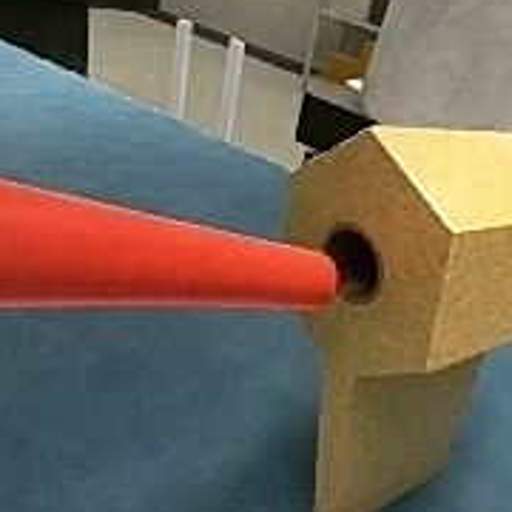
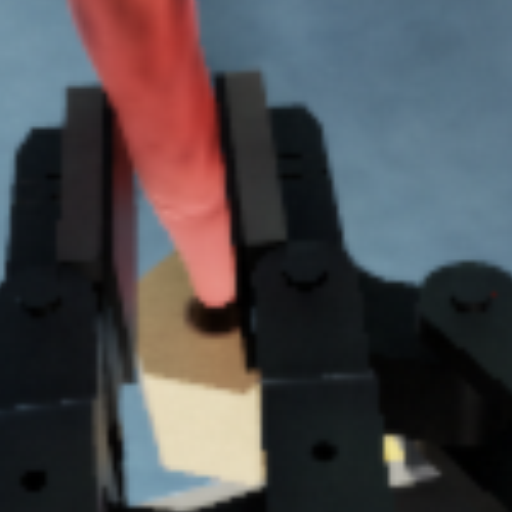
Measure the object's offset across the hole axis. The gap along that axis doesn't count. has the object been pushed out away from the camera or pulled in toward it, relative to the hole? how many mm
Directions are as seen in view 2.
pushed out away from the camera, 1.8 mm
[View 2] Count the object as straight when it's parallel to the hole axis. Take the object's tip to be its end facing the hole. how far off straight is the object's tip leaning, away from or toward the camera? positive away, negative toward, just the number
+16°
